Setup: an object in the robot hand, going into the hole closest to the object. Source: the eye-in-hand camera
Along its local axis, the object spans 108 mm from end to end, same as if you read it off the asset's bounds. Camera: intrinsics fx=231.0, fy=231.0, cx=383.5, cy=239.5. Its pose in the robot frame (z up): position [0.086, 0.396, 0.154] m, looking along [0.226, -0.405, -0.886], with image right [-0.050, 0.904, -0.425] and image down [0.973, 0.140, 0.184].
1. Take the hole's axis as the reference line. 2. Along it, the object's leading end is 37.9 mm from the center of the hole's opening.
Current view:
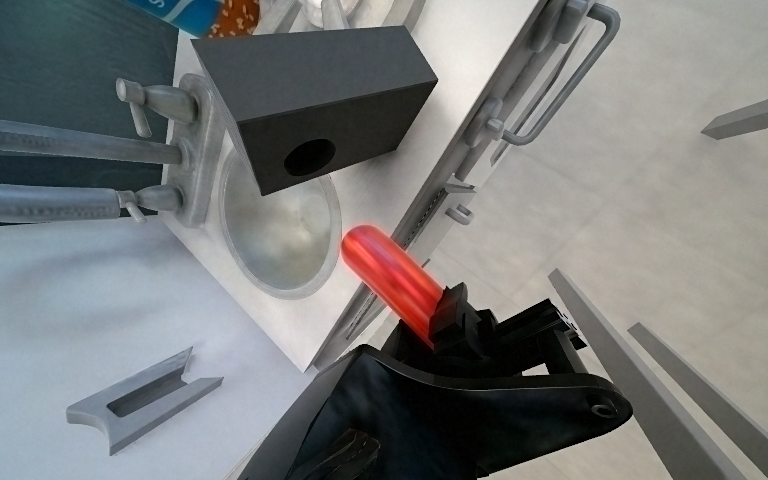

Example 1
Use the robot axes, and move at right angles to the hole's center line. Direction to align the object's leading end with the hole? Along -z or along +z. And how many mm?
+z, 9.6 mm
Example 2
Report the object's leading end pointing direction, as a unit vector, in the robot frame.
[-0.64, -0.75, 0.15]
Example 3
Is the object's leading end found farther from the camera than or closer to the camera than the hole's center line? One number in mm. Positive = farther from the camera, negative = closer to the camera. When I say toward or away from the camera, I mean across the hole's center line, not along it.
12.8
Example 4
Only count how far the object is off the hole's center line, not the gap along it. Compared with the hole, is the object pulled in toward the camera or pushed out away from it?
Pushed out
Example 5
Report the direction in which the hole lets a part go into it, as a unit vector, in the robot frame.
[-0.80, -0.60, 0.00]
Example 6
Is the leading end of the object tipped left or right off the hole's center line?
left
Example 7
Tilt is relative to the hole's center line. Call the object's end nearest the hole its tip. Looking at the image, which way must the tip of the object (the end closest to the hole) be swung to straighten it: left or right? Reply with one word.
right
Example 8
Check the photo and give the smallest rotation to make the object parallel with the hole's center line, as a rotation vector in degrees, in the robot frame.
[5, -7, -13]
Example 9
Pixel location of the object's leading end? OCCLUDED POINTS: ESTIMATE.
[348, 232]
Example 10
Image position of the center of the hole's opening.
[310, 158]
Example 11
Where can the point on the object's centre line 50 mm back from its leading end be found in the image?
[416, 299]
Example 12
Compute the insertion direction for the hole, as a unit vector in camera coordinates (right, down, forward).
[-0.50, -0.86, 0.06]
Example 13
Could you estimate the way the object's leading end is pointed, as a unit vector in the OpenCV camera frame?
[-0.71, -0.70, 0.03]
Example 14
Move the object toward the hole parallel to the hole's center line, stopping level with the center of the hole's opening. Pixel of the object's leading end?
[313, 171]
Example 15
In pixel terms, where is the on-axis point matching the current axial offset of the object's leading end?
[349, 226]
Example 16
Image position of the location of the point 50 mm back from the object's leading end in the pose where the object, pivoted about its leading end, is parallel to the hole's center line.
[396, 316]
